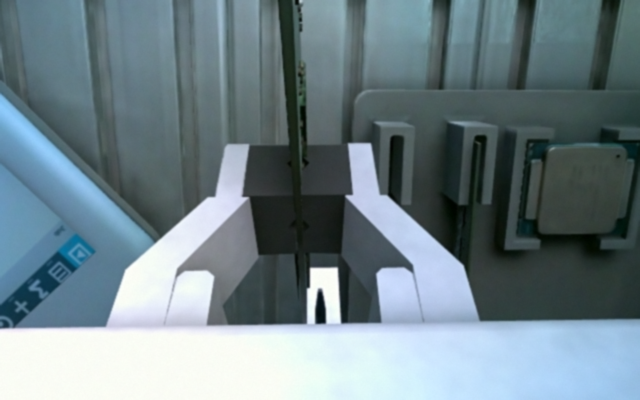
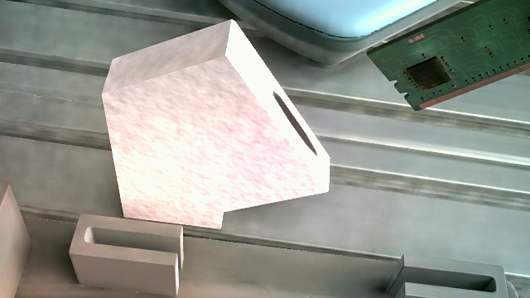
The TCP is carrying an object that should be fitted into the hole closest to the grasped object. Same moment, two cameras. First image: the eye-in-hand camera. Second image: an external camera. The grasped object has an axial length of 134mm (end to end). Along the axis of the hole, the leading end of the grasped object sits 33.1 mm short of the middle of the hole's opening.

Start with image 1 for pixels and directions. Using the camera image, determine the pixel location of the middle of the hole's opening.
[320, 325]

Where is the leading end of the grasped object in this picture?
[305, 284]

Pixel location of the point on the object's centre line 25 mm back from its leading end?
[303, 252]

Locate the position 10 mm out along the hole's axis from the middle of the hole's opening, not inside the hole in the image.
[321, 312]

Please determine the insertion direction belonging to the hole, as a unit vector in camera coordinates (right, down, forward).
[-0.01, 0.69, 0.72]

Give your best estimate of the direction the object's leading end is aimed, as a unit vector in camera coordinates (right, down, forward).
[-0.01, 0.54, 0.84]

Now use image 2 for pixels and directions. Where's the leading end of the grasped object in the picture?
[392, 83]

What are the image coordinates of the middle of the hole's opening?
[296, 125]

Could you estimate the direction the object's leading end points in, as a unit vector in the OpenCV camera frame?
[-0.79, 0.31, 0.53]

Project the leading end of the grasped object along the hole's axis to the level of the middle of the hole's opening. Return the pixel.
[294, 108]

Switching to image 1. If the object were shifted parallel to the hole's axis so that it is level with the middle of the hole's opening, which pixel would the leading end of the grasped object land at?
[306, 330]

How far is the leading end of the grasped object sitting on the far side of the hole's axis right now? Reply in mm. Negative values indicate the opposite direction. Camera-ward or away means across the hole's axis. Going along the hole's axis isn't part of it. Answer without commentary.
-2

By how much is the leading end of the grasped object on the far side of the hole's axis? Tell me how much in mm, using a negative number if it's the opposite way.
-2

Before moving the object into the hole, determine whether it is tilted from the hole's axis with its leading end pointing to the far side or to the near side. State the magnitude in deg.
10.8° to the far side

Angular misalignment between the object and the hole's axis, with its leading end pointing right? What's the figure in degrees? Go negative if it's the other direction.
+0.3

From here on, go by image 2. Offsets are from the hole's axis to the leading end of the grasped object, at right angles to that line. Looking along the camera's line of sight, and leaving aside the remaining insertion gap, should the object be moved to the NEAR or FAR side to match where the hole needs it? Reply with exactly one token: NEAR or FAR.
NEAR

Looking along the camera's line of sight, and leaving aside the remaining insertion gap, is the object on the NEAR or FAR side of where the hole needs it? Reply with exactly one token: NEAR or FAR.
FAR

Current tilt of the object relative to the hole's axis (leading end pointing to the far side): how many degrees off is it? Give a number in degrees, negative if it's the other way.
+7.6

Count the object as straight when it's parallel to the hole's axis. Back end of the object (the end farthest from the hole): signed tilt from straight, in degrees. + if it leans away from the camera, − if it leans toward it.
-7.6°
